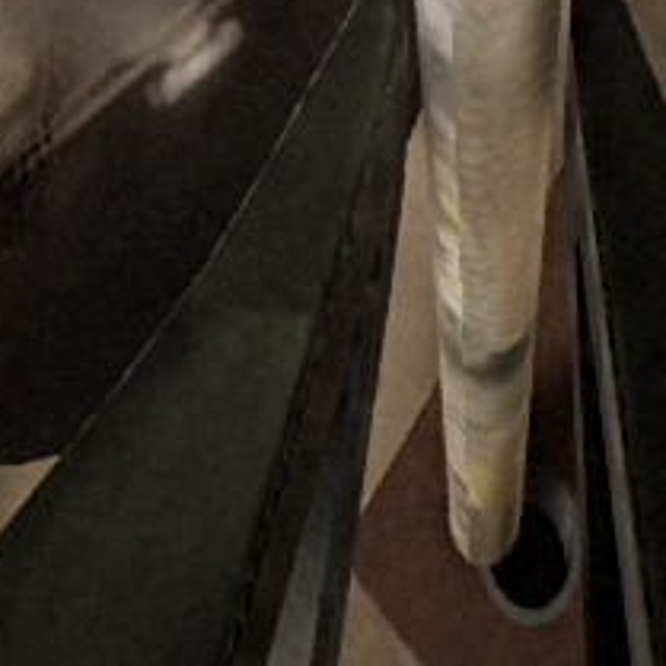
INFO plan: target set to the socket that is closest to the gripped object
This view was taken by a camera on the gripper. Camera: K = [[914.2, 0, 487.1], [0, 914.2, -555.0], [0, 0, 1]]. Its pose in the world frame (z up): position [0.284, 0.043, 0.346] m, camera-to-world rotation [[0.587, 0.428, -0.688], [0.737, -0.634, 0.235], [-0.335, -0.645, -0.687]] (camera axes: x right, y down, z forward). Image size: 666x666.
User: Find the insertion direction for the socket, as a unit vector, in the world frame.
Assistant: [0.00, -0.43, -0.90]
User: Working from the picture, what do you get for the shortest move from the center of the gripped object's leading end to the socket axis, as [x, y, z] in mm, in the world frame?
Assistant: [7.5, 4.3, -2.0]
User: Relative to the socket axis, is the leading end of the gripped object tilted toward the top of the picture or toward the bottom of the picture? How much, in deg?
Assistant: 1° down
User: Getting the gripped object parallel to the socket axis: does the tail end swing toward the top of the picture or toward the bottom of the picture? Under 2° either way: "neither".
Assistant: neither
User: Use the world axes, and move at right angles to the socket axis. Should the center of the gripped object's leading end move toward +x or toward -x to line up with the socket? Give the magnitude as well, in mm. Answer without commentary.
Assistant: 7.5 mm +x
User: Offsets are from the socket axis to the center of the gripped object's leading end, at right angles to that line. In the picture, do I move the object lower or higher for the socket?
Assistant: Move it lower in the picture.
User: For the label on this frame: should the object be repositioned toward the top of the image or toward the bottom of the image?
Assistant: Bottom
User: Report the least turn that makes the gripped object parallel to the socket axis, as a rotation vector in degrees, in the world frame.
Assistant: [0, 1, 0]
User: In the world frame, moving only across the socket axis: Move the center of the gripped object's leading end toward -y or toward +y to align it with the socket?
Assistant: +y
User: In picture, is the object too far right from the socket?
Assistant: No
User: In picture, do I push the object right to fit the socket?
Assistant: Yes
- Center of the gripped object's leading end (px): (485, 511)
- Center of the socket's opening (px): (529, 539)
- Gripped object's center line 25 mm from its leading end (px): (486, 473)
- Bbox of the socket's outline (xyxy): [485, 475, 572, 609]
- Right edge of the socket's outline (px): (573, 539)
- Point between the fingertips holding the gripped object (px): (490, 14)
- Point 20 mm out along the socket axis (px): (533, 513)
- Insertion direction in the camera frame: [-0.01, 0.85, 0.52]
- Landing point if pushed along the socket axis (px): (485, 513)
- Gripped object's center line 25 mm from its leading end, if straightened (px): (487, 476)
